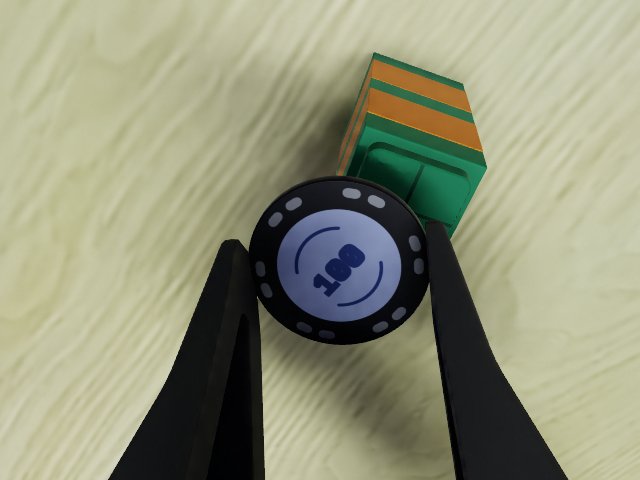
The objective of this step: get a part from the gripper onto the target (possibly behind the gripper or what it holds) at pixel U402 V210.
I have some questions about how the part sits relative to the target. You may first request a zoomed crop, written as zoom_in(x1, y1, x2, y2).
zoom_in(140, 30, 500, 390)
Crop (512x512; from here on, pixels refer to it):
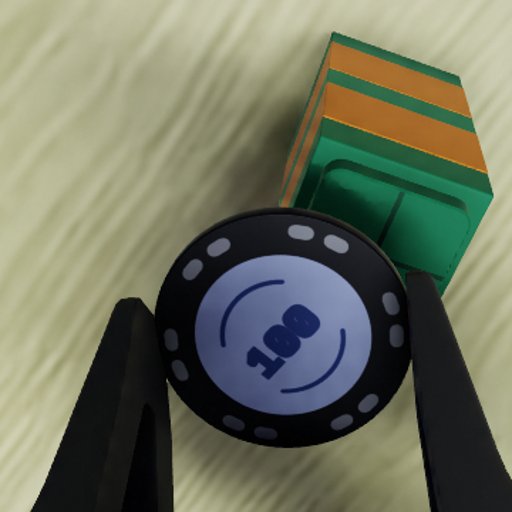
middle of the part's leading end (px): [283, 328]
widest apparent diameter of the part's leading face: 256 px
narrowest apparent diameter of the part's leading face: 230 px
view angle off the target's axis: 28°
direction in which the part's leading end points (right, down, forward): [0.09, -0.40, 0.91]
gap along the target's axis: 21.7 mm
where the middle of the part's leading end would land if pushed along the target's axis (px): [293, 261]

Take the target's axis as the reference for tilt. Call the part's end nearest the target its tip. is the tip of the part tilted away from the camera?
yes

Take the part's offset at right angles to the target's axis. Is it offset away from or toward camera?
Away

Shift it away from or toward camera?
Toward

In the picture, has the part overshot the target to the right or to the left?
It has overshot to the left.

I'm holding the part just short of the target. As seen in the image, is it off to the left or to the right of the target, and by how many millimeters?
To the left, 14.0 mm
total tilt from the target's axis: 8°
